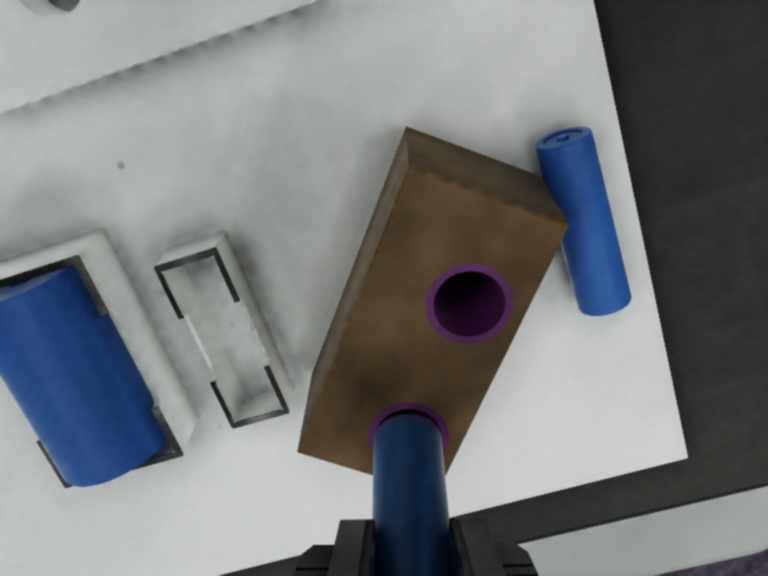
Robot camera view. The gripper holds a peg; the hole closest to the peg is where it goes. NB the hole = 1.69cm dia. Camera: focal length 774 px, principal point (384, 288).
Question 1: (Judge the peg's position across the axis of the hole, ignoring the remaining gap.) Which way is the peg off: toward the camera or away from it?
Toward the camera, 7.5 mm.

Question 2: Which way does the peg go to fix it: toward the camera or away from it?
Away from the camera, 7.5 mm.

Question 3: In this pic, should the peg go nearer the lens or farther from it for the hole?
Farther

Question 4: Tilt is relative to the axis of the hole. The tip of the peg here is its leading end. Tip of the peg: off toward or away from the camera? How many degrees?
Toward, 4°

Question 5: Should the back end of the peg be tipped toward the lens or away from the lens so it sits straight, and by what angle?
Toward the lens, 4°
